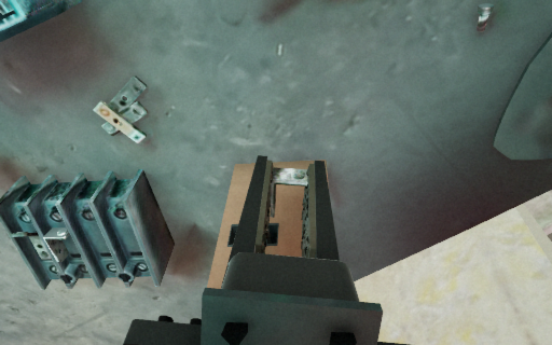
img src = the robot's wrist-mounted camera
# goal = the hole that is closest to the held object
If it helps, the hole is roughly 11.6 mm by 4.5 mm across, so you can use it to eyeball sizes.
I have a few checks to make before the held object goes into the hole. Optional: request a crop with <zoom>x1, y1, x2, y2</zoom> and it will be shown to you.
<zoom>200, 170, 310, 280</zoom>
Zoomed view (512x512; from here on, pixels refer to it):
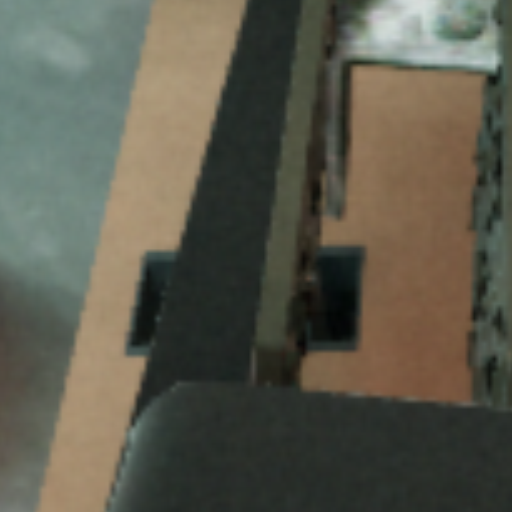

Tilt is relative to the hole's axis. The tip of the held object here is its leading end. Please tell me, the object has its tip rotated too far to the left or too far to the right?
Too far to the left.

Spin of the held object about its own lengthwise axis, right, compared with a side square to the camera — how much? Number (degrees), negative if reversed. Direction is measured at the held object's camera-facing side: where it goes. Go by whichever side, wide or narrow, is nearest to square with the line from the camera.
-3.1

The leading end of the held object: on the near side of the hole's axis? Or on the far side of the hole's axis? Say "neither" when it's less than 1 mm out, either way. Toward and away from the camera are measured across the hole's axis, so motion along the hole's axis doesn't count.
neither
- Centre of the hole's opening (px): x=334, y=296
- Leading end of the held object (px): x=336, y=196
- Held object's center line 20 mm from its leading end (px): x=341, y=34
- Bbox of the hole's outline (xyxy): [308, 253, 359, 341]
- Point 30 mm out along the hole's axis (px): x=300, y=74
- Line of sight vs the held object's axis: 46.1 degrees
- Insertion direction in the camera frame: [0.10, 0.78, 0.62]
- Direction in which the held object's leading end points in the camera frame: [-0.03, 0.79, 0.61]
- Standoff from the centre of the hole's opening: 14 mm
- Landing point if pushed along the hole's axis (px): x=351, y=297
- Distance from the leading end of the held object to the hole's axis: 2 mm
